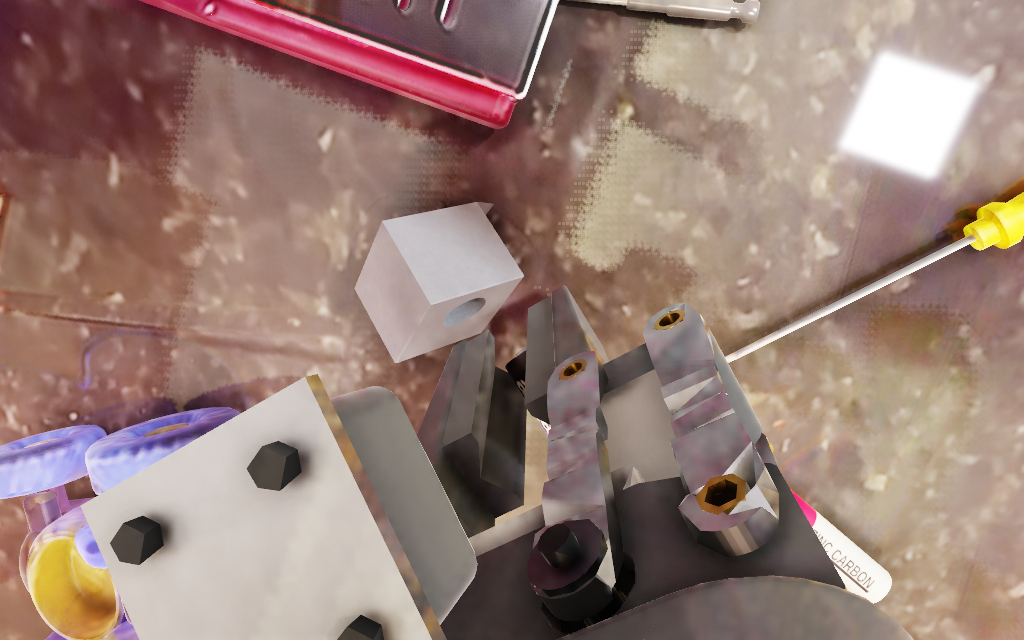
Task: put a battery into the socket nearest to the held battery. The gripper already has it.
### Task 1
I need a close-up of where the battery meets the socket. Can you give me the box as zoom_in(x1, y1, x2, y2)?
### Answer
zoom_in(420, 210, 580, 370)
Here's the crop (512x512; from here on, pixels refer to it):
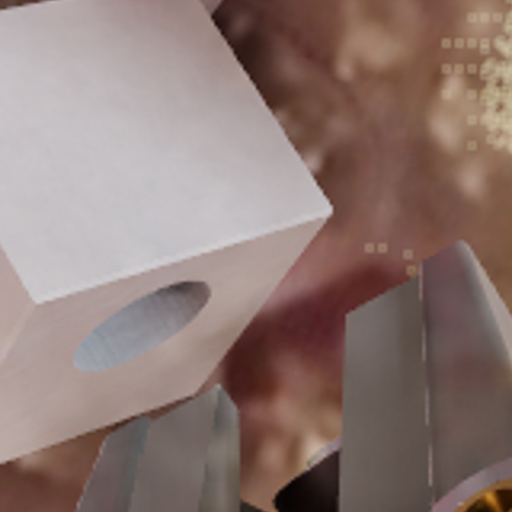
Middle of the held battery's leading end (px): (328,446)
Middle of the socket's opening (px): (142,326)
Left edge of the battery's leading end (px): (264,486)
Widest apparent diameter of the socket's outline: 157 px
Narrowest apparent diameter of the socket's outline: 51 px
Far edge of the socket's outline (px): (156,346)
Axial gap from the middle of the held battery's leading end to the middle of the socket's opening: 20.6 mm
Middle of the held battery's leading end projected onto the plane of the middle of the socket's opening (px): (214,261)

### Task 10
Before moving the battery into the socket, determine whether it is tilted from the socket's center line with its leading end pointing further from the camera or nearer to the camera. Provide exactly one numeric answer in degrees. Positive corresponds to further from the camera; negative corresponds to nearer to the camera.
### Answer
-7

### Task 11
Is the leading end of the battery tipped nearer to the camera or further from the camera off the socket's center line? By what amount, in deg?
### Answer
Nearer, 7 degrees

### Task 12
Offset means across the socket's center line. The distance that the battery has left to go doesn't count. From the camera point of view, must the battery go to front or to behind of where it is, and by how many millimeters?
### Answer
To behind, 5.2 mm

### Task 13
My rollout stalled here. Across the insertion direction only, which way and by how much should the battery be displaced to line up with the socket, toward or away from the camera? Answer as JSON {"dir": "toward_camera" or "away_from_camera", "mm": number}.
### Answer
{"dir": "away_from_camera", "mm": 5.2}

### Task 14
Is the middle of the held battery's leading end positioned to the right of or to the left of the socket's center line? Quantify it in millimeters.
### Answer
Right, 8.9 mm
